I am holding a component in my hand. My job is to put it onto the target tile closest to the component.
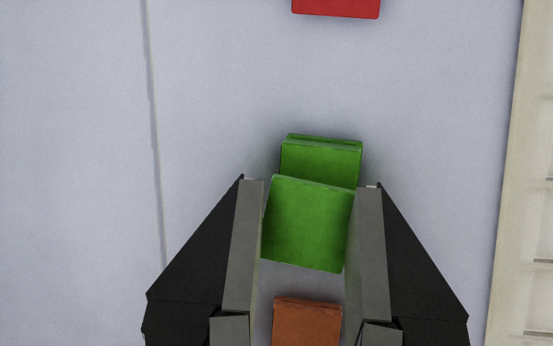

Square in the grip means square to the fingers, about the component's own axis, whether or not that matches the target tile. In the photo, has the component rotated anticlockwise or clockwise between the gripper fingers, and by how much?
It has rotated 8.8° clockwise between the fingers.
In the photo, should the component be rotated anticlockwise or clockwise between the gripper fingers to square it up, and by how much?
It should be rotated 8.8° anticlockwise between the fingers.
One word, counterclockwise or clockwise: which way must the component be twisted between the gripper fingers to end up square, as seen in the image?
counterclockwise
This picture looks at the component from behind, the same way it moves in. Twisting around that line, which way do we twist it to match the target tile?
Counterclockwise.
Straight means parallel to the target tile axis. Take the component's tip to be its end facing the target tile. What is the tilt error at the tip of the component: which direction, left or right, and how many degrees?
Left, 7.6°
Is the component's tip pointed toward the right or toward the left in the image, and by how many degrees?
Toward the left, 7.6°
